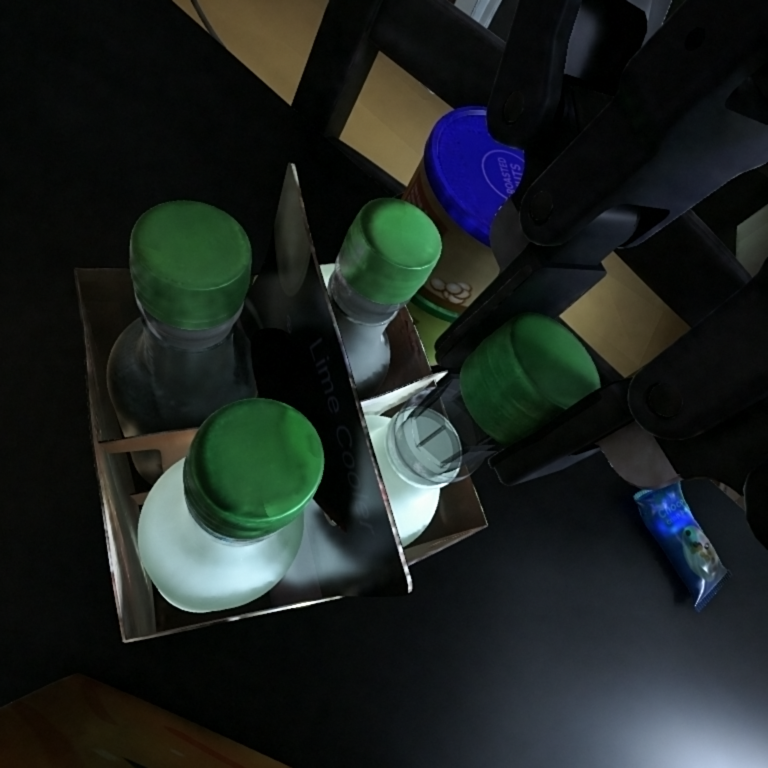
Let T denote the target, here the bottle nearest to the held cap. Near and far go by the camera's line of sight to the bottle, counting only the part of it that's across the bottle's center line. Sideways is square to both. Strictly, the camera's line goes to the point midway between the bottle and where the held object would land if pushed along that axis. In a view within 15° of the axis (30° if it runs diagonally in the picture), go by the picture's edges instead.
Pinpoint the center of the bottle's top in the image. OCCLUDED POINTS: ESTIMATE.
(473, 411)

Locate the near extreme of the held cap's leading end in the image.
(471, 421)

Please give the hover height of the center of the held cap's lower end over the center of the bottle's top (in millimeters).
6.4

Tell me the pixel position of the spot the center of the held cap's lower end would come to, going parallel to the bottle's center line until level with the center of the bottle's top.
(488, 410)

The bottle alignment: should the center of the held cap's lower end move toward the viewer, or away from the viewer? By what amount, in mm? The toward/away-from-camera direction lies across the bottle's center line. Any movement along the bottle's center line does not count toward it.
3.8 mm toward

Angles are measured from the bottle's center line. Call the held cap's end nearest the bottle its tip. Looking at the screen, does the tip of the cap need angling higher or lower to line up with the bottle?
Higher

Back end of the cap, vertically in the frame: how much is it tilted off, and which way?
2.7°, up

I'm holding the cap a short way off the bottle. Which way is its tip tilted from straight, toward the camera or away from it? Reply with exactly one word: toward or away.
toward
